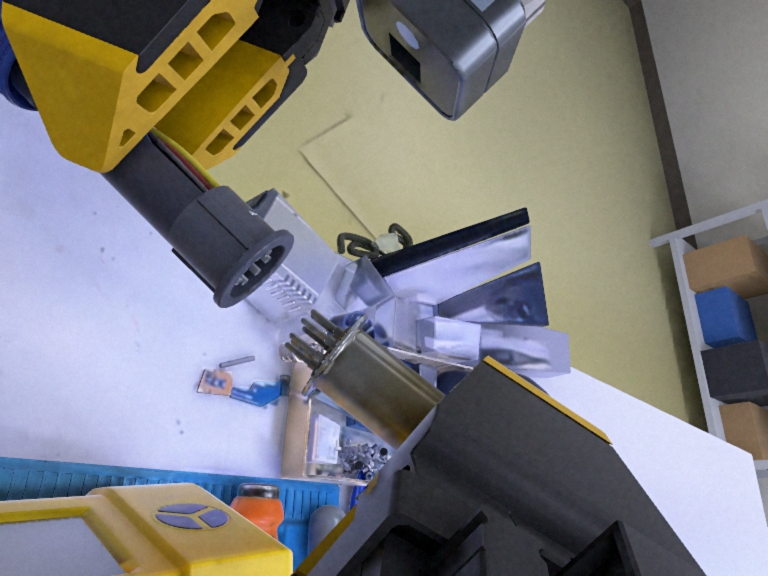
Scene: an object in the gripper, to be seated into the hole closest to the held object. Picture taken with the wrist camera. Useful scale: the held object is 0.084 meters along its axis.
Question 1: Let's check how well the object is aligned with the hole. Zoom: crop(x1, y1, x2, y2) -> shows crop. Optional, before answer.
crop(150, 220, 420, 490)
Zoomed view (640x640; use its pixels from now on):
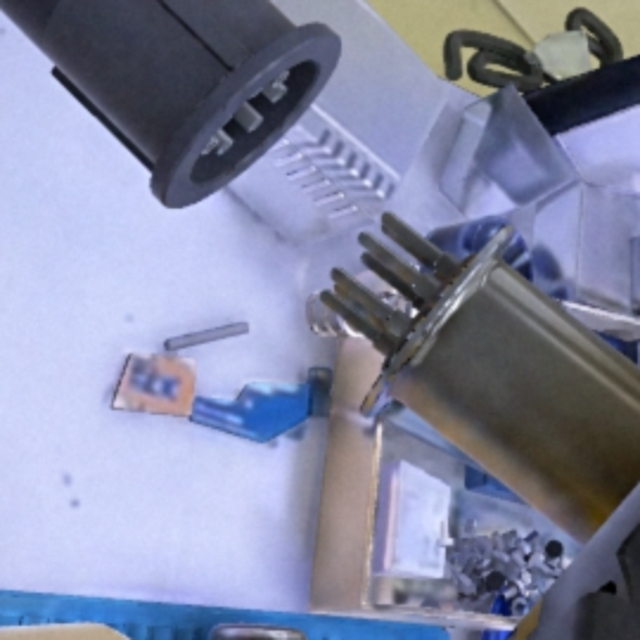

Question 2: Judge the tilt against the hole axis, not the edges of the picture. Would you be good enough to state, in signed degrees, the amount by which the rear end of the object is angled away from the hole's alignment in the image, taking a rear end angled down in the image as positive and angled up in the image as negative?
-6°

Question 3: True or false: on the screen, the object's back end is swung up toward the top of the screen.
True

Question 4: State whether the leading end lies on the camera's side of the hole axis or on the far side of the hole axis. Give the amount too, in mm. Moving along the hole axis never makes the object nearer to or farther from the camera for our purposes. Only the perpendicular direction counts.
Camera's side, 2 mm

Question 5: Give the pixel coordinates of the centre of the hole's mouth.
(256, 123)

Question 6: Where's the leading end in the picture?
(354, 253)

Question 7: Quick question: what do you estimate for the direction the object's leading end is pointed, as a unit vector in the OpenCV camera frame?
[-0.79, -0.61, 0.07]

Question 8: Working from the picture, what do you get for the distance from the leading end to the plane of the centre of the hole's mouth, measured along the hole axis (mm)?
20 mm

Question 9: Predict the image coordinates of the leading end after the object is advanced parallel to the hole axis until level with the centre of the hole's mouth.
(236, 137)

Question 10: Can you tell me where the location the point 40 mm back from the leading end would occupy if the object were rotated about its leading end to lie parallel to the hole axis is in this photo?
(590, 486)
